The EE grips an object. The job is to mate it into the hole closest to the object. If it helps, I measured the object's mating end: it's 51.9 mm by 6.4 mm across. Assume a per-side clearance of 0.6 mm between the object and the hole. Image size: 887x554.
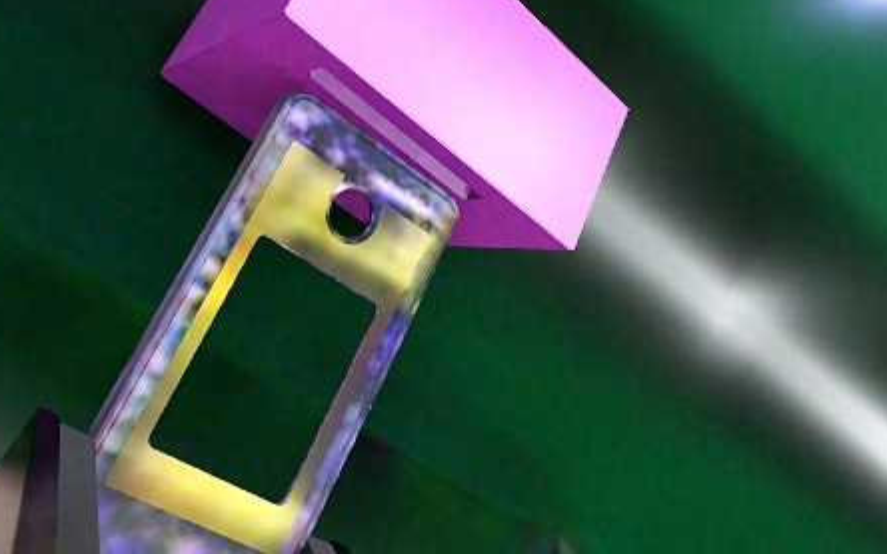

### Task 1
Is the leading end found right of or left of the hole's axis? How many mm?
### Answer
left, 3 mm

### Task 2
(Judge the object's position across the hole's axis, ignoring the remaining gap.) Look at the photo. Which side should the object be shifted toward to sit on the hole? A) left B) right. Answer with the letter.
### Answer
B

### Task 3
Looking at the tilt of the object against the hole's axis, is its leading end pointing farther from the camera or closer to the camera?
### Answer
closer

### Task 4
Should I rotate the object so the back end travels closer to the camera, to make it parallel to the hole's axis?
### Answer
yes

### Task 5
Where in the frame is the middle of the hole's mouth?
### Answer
(398, 138)

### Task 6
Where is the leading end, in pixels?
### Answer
(379, 147)

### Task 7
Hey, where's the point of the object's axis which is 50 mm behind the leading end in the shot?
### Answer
(275, 350)

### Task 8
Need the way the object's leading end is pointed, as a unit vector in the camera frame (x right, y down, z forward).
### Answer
[0.45, -0.85, 0.28]

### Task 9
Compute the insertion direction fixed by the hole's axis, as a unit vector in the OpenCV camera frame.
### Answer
[0.45, -0.83, 0.34]

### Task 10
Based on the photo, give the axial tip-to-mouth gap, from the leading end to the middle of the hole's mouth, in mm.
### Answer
6 mm

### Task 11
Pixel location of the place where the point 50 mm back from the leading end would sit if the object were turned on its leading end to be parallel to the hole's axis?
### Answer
(276, 349)

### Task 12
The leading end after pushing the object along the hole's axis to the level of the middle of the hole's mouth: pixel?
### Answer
(390, 127)
